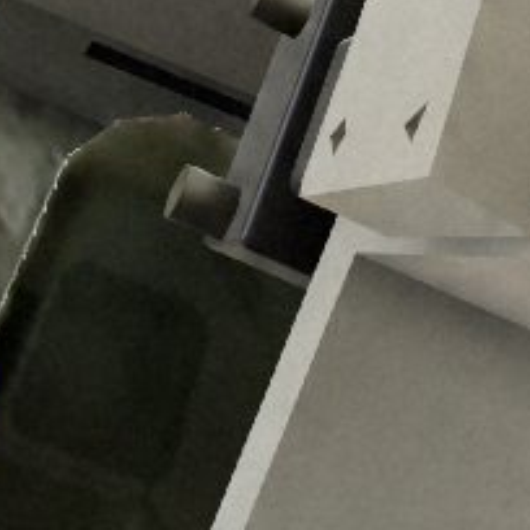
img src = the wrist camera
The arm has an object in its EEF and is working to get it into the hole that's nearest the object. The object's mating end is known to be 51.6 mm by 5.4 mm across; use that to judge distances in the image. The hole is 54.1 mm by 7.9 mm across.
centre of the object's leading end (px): x=238, y=141
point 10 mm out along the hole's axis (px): x=205, y=151
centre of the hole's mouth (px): x=220, y=102
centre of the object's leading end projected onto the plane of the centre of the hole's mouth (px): x=247, y=110
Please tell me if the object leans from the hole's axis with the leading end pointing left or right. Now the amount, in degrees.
1.4° right
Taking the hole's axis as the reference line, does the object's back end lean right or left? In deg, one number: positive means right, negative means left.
-1.4
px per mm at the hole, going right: 5.3
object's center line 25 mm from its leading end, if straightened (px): x=198, y=278
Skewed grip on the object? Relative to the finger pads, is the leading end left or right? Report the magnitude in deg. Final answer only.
1.4° left
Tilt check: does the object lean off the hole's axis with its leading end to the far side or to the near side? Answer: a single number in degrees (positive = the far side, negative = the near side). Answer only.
-0.9
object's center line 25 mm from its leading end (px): x=195, y=277
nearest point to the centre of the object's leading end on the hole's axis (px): x=211, y=132
